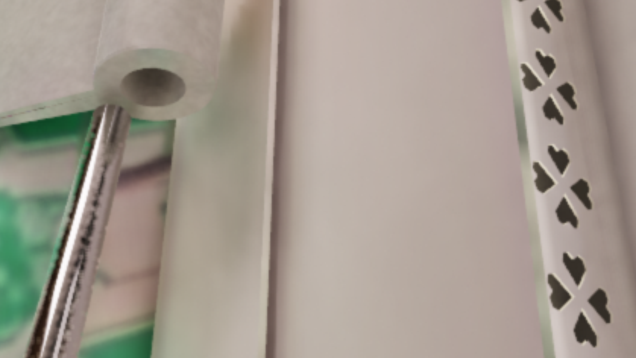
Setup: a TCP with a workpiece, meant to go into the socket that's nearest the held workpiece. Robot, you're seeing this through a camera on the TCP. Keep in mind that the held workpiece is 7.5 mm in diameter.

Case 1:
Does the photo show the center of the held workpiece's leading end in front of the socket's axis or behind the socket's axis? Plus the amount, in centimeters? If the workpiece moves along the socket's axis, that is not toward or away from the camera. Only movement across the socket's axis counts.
0.75 cm behind

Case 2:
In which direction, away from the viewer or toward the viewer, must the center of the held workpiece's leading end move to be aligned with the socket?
Toward

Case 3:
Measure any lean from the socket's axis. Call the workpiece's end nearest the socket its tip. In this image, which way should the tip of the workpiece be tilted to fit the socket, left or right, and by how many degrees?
Left, 3 degrees

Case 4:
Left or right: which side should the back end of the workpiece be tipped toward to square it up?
Right

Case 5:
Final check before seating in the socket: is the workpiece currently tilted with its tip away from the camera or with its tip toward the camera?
It is tilted with its tip 14° away from the camera.

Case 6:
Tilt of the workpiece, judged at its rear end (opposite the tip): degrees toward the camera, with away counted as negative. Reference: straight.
14°

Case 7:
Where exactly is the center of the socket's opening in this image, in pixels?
(152, 88)

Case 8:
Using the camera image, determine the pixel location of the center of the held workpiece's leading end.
(111, 119)

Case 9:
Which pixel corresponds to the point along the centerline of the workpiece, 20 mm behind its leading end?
(90, 202)

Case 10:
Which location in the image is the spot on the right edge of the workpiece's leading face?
(131, 122)

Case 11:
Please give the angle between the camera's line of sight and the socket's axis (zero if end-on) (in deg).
55

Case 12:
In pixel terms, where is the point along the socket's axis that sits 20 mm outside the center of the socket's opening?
(138, 192)

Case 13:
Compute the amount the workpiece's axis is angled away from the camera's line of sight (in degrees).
45

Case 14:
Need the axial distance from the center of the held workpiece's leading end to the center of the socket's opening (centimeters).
0.25

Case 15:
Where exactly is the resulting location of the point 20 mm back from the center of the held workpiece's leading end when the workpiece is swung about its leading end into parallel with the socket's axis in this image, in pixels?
(96, 216)

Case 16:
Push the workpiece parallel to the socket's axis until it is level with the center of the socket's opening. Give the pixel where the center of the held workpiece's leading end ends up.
(113, 107)

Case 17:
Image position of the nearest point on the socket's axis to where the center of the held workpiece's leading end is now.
(150, 100)
